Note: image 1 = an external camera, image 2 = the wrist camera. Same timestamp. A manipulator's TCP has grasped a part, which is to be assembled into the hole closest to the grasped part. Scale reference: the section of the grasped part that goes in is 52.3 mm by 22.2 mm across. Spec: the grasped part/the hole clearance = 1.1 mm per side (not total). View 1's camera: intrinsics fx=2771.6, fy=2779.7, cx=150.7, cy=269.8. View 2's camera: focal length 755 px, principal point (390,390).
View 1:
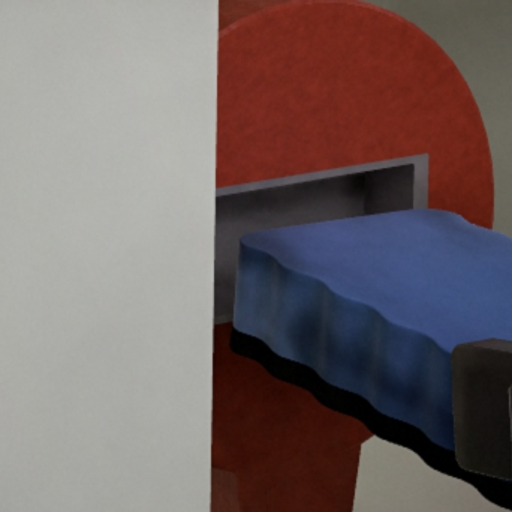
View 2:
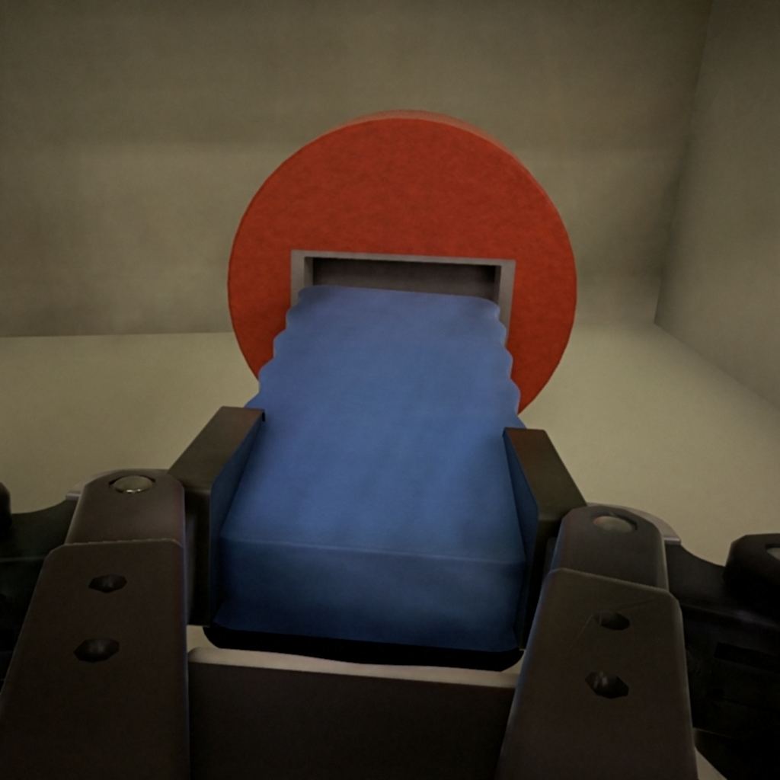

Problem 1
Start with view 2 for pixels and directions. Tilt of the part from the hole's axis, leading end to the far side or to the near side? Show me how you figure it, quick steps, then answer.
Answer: If it were straight, the part would be seen about 19° from end-on
It's seen about 23° from end-on
Its tail end leans 23 - 19 = 4° to the far side, so its leading end points to the near side
Answer: Near side

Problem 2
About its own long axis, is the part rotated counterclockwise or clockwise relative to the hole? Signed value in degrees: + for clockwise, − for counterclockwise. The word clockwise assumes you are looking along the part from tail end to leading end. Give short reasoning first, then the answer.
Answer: Across its leading end, its midline runs from (312,321) to (478,334)
Matched to the hole, that would run from (312,324) to (478,332)
So it's rolled about 2° clockwise
Answer: 2

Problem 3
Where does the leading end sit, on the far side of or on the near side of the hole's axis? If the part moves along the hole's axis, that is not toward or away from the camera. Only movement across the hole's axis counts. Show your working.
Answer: View 2: leading end at (395,328), hole at (400,303)
View 1: leading end at (326,272), hole at (303,241)
Let g be the gap along the axis, d the offset away from view 2's camera, and s the offset to the right in view 2
s ≈ -0.3 mm
In view 2 it looks 6.7 mm out along the axis: 0.3 g + 0.95 d = 6.7
In view 1 it looks 6.5 mm out along the axis: 0.62 g + 0.28 d + 0.73 s = 6.5
Solving: g = 8.9 mm, d = 4.2 mm
Answer: Far side

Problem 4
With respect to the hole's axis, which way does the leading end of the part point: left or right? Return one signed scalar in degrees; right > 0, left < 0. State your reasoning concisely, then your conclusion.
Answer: Leading end at (395,328)
50 mm back along its center line: (385,419)
If it were straight, that would be at (384,406)
The difference has a component of 2.6 px right
At about 4.72 px/mm, that's 2.6 / 4.72 = 0.6 mm
Its tail end leans asin(0.6 / 50) = 1° that way, so its leading end points left
Answer: -1
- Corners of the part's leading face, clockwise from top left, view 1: (235,232), (422,205), (412,310), (228,341)
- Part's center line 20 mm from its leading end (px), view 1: (387,303)
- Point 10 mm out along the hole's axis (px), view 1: (332,252)
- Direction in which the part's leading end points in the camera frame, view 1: [-0.53, -0.30, 0.79]
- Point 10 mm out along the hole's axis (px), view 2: (398,314)
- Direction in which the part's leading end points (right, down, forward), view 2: [0.05, -0.46, 0.89]
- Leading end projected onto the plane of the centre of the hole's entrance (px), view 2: (396,317)
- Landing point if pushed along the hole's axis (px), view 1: (300,261)
